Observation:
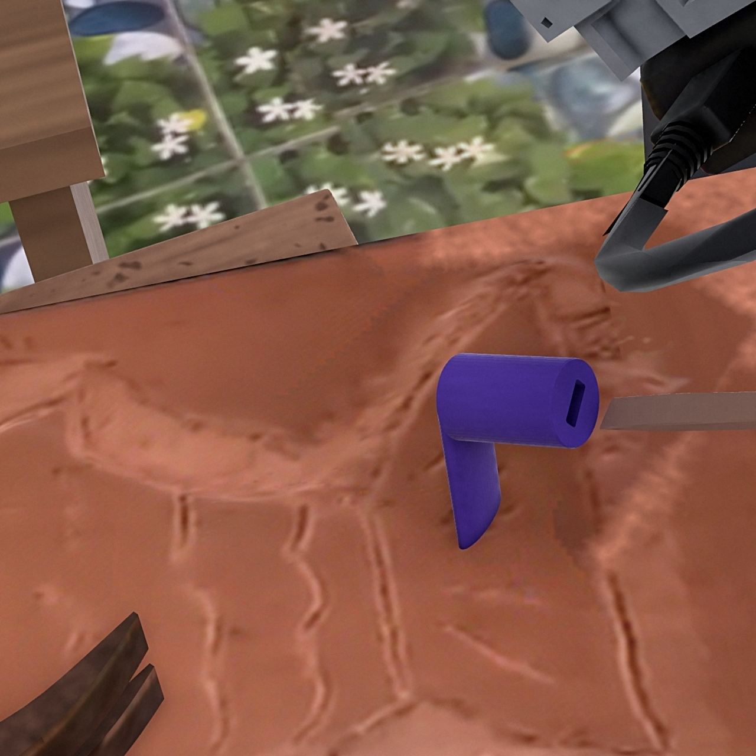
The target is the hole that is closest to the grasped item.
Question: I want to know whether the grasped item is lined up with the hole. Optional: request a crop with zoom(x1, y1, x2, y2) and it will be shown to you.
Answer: zoom(530, 280, 740, 490)
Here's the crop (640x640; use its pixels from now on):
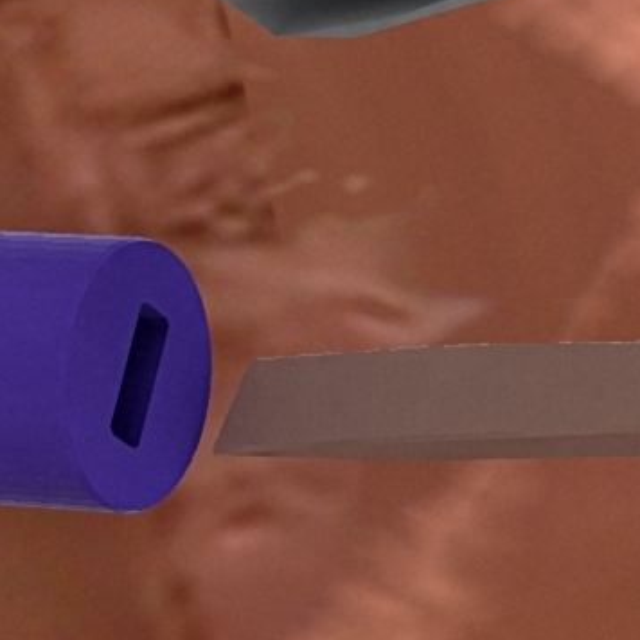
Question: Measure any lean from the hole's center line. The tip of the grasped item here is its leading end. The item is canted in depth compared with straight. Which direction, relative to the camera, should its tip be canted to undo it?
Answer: Toward the camera
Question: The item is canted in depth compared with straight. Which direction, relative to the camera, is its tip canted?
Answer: Away from the camera
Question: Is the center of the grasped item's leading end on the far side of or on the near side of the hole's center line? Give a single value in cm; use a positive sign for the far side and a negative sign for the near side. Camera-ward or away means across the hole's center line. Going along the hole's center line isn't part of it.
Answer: 0.76
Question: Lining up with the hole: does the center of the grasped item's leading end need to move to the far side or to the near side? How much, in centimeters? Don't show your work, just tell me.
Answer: Near side, 0.76 cm
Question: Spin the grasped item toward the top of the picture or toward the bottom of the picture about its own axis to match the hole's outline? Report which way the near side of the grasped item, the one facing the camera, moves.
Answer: Down
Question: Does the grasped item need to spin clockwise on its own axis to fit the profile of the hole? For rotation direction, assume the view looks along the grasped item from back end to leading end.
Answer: No
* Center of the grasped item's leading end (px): (234, 406)
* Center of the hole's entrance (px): (139, 375)
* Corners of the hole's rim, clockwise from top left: (142, 299), (170, 320), (137, 452), (108, 431)
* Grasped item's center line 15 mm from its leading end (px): (426, 402)
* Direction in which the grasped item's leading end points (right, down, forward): [-0.76, 0.03, 0.65]
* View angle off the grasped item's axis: 56°
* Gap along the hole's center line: 0.26 cm
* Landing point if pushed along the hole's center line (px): (199, 404)
